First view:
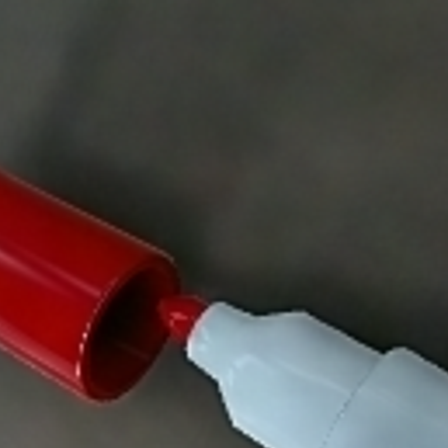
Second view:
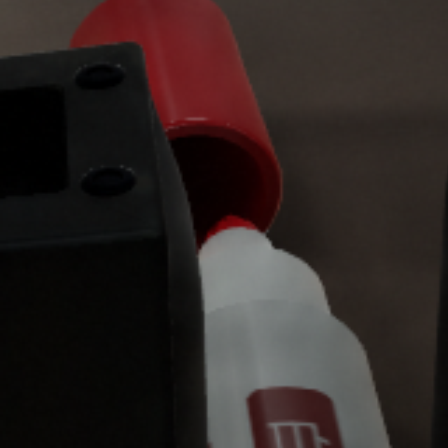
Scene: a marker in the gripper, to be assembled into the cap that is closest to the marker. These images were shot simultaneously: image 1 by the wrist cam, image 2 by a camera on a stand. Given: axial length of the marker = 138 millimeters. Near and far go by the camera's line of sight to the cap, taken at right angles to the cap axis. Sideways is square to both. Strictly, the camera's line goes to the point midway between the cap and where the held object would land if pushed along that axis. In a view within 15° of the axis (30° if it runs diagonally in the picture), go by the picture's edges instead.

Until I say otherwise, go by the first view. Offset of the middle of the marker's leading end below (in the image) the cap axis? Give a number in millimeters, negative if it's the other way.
-3.8
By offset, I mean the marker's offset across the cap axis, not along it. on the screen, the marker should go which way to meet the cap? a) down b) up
a
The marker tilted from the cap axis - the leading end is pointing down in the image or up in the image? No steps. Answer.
up
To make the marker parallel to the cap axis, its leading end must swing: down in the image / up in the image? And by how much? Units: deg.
4° down
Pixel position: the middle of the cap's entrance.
(132, 330)
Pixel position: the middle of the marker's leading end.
(162, 303)
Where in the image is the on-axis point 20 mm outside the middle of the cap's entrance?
(293, 416)
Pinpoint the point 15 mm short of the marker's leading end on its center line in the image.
(279, 375)
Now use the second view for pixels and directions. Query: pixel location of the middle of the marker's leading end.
(229, 222)
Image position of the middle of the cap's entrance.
(187, 201)
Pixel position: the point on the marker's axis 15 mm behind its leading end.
(246, 316)
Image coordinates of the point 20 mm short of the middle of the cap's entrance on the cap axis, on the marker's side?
(221, 328)
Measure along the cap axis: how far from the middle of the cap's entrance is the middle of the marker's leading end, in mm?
1.7 mm
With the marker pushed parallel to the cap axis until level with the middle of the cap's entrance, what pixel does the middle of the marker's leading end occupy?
(226, 212)
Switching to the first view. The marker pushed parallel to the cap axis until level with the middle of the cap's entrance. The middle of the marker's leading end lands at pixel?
(150, 296)
